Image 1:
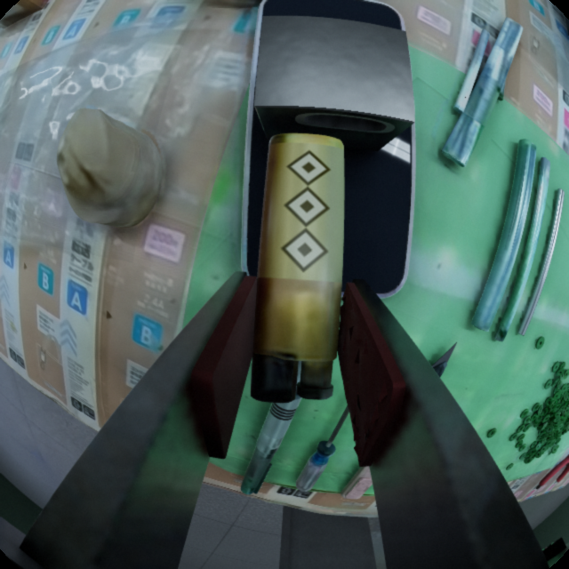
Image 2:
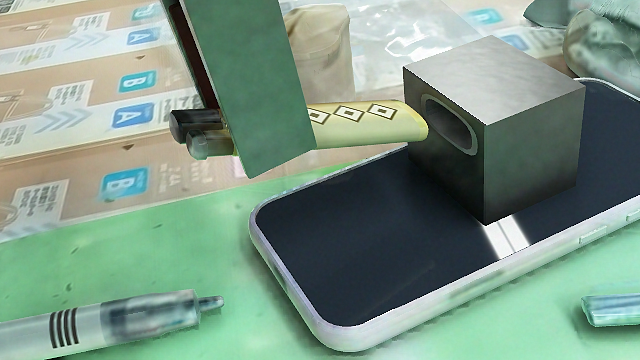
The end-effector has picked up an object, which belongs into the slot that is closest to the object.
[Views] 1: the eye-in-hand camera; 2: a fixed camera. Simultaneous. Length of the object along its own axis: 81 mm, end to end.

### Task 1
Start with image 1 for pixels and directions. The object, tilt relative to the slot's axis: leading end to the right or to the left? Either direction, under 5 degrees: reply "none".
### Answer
none

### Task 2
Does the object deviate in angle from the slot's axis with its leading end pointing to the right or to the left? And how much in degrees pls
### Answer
left, 1 degree

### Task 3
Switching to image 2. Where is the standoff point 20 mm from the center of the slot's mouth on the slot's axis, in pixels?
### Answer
[395, 143]

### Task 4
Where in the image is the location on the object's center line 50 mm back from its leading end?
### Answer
[276, 128]

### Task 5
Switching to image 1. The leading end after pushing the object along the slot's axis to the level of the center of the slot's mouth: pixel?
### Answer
[307, 121]

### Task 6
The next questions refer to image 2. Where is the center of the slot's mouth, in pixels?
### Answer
[447, 123]

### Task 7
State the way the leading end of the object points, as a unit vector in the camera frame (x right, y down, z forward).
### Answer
[0.89, -0.10, 0.44]

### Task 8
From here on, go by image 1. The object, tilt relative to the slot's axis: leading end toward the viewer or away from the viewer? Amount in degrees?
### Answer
away, 17 degrees

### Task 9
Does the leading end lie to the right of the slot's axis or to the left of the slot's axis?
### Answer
left

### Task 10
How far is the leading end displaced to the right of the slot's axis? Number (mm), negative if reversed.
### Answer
-13

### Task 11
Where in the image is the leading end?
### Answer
[306, 139]

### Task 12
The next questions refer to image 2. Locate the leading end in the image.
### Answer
[410, 119]

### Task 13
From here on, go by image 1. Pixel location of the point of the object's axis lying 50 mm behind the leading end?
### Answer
[298, 294]

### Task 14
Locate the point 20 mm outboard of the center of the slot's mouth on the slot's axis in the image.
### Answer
[344, 180]

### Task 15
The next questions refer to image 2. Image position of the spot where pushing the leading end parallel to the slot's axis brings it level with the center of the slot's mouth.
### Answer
[427, 112]

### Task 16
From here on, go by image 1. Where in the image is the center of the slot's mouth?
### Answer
[345, 122]

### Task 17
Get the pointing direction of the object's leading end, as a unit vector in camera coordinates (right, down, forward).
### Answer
[0.06, -1.00, 0.05]

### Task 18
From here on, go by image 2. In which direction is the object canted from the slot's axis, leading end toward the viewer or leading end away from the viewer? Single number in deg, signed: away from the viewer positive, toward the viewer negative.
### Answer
+10
